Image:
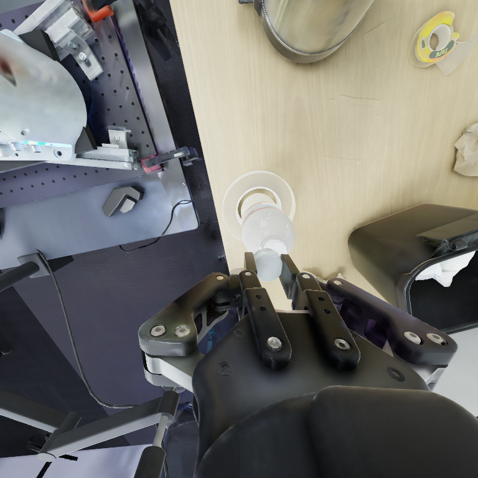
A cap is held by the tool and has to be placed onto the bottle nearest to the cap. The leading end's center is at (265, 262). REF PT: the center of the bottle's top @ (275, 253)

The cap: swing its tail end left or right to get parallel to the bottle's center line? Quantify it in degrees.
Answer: Left, 3 degrees
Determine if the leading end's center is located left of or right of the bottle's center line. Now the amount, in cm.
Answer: Left, 1.1 cm
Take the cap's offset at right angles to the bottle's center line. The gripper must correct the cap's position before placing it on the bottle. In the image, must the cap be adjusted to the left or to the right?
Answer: To the right
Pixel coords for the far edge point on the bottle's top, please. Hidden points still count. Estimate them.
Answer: (278, 263)
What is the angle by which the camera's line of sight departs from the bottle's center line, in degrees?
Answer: 28 degrees
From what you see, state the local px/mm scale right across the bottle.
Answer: 1.0
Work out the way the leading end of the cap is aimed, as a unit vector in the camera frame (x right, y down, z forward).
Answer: [-0.01, -0.27, 0.96]
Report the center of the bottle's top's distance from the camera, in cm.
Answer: 18.6 cm
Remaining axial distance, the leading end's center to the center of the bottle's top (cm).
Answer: 1.3 cm
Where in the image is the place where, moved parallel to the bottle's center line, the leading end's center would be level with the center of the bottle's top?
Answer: (263, 256)
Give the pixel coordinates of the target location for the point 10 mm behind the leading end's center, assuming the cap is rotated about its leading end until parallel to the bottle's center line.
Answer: (267, 268)
